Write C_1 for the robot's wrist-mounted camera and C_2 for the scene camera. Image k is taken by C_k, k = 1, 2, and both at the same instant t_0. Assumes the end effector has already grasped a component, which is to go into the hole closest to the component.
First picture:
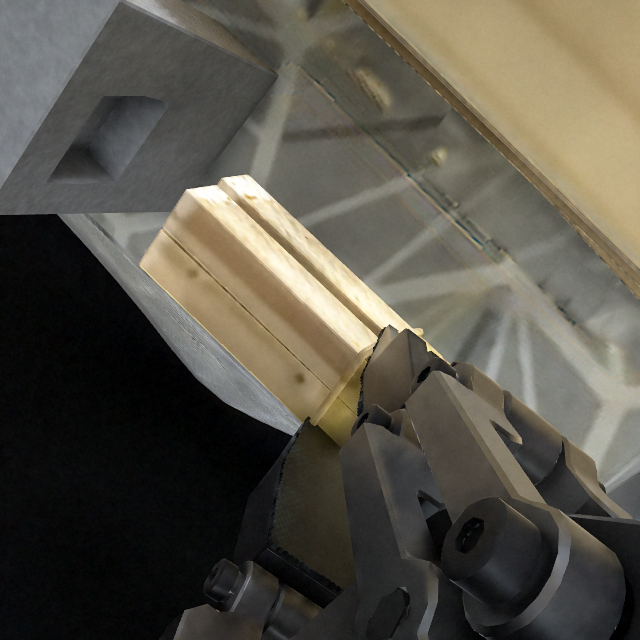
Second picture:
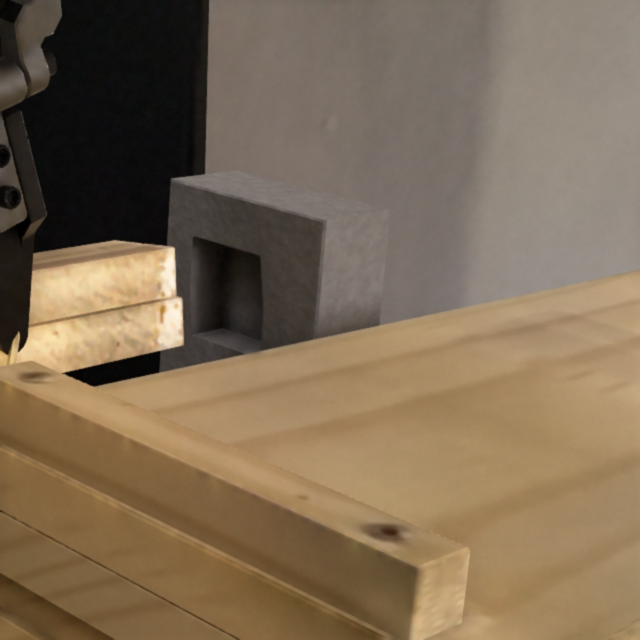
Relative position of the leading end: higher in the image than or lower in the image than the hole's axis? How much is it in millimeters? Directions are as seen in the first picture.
Higher, 0.4 mm
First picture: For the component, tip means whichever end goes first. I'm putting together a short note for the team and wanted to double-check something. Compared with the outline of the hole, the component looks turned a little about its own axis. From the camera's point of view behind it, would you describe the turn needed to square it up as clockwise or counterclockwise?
Clockwise
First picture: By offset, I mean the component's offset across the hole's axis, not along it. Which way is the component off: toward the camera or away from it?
Toward the camera, 7.4 mm.
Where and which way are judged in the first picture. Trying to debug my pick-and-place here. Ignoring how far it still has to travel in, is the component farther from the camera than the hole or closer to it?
Closer
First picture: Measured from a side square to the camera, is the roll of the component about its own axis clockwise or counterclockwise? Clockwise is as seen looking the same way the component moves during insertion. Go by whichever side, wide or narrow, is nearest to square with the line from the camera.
Counterclockwise
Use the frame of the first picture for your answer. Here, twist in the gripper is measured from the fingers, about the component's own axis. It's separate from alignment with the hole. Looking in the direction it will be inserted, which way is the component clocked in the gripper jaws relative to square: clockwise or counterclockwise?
Counterclockwise
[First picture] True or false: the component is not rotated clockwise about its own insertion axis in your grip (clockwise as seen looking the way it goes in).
True
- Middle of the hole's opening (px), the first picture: [111, 140]
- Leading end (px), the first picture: [192, 216]
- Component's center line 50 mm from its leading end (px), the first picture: [341, 357]
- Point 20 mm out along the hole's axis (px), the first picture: [165, 192]
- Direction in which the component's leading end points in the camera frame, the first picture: [-0.72, -0.68, 0.12]
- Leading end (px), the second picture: [150, 291]
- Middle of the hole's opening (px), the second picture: [226, 296]
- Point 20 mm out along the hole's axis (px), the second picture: [175, 307]
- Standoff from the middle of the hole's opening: 32.5 mm
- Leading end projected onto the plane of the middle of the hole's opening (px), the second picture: [234, 275]
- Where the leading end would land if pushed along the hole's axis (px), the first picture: [101, 129]
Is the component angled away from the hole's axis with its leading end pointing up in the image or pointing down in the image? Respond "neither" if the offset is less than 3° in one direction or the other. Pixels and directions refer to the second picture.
neither
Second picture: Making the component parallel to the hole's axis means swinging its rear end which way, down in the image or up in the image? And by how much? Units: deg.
Up, 0.1°
